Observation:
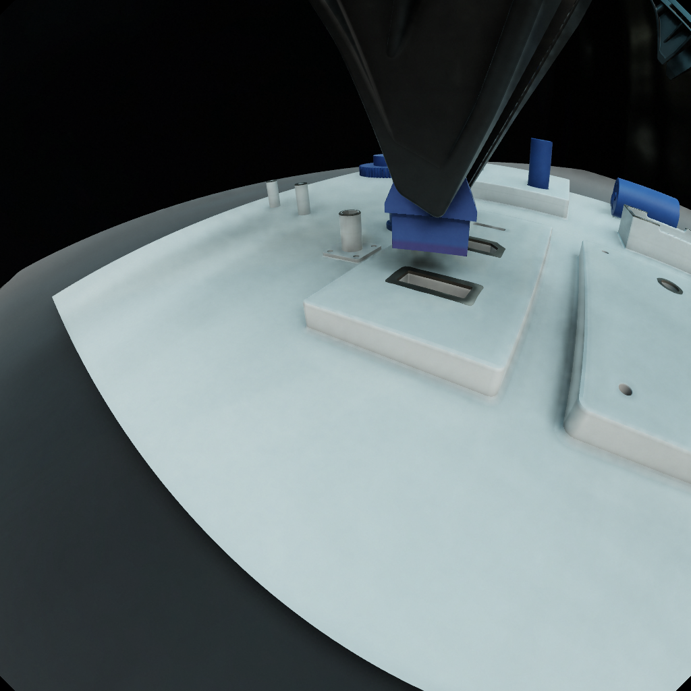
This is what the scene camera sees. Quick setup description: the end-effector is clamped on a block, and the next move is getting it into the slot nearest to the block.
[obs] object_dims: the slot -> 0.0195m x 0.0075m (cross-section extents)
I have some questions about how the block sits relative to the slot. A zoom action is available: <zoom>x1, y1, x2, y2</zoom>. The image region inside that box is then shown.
<zoom>320, 190, 480, 350</zoom>
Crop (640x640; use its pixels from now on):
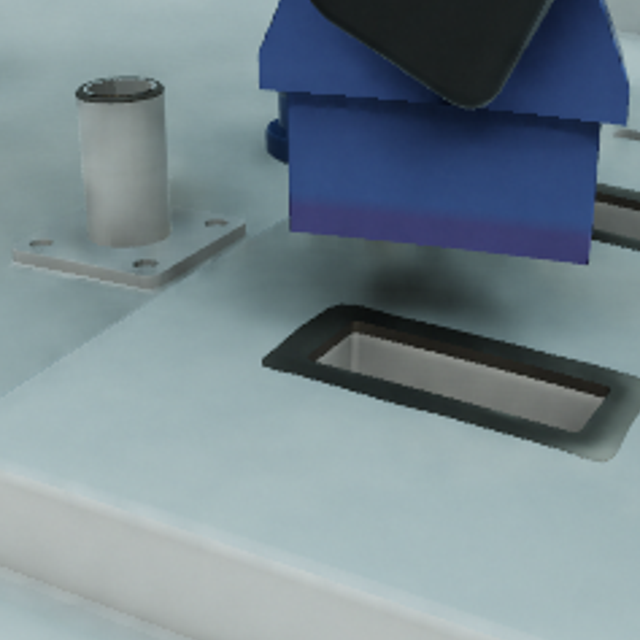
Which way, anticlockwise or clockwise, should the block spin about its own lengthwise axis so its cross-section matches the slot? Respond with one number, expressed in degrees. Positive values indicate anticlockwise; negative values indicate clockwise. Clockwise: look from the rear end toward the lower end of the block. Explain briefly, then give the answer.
Across its lower end, its midline runs from (297, 215) to (588, 245)
Matched to the slot, that would run from (313, 200) to (581, 263)
So it's rolled about 19° anticlockwise
Answer: -19
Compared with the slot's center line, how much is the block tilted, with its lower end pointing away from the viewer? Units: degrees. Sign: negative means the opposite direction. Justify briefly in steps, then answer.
Lower end at (442, 229)
10 mm back along its center line: (449, 78)
If it were straight, that would be at (447, 77)
The difference has a component of 0.8 px toward the viewer
At about 3.85 px/mm, that's 0.8 / 3.85 = 0.2 mm
Its rear end leans asin(0.2 / 10) = 1° that way, so its lower end points away from the viewer
Answer: 1
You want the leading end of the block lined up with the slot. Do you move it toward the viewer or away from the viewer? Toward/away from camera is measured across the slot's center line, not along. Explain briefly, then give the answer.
Lower end at (442, 229), slot at (458, 372)
Gap along the axis ≈ 9.5 mm
Pushed straight in, it lands at (435, 362)
Its miss has a component of 7.6 px away from the viewer
Scale that way ≈ 6.65 px/mm
Offset = 7.6 / 6.65 = 1.1 mm
Answer: toward
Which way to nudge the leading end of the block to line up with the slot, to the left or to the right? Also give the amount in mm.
right, 1.6 mm
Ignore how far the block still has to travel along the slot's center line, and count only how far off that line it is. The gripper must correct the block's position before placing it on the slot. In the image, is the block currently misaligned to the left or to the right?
To the left
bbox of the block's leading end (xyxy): [288, 198, 589, 266]
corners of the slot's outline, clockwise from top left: (302, 359), (352, 319), (614, 387), (578, 434)
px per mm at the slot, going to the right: 15.1
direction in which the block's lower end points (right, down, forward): [0.06, 0.78, 0.62]
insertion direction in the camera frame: [0.07, 0.79, 0.61]
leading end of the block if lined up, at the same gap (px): (467, 237)
